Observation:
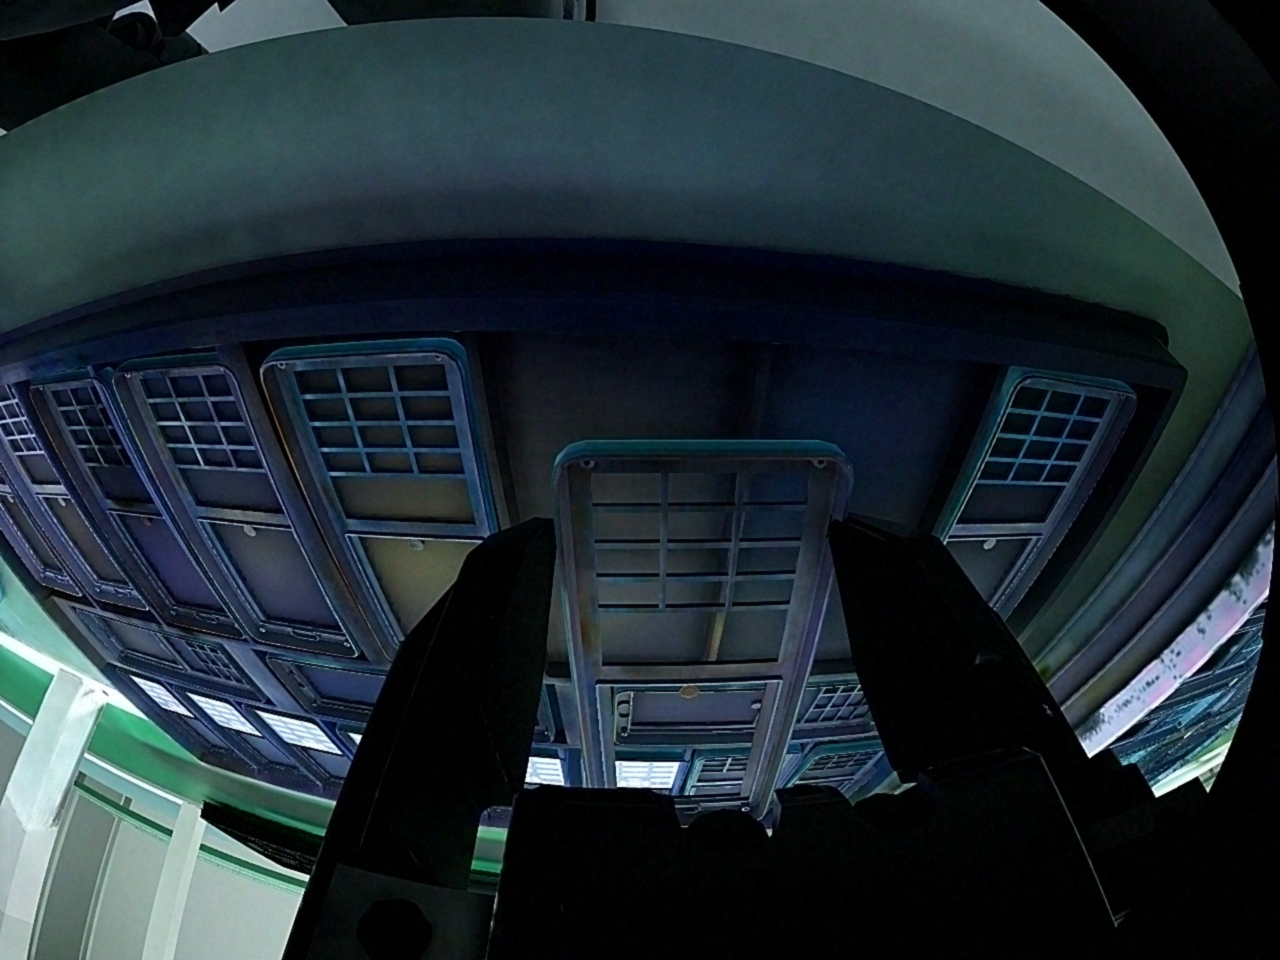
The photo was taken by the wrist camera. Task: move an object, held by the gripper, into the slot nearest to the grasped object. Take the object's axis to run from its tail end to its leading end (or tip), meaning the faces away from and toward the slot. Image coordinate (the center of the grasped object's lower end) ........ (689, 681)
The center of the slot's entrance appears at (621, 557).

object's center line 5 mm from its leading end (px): (690, 696)
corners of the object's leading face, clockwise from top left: (555, 437), (844, 437), (760, 802), (594, 807)
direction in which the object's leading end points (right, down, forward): [0.00, -0.45, 0.89]
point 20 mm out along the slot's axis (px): (620, 615)
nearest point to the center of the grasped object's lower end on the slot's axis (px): (620, 665)
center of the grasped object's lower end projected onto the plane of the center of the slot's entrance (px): (681, 575)

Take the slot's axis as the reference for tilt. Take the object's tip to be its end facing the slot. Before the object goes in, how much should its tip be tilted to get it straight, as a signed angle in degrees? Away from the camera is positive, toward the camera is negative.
-13°

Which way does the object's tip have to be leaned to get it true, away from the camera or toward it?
Toward

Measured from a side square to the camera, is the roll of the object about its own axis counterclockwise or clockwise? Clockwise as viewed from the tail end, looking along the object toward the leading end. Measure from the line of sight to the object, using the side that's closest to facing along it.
clockwise

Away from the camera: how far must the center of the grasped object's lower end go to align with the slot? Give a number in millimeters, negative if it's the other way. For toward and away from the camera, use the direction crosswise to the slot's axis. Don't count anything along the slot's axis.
-9

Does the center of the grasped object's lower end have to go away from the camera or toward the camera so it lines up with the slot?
toward

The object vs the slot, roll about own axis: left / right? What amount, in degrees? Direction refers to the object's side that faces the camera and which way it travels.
left, 1 deg
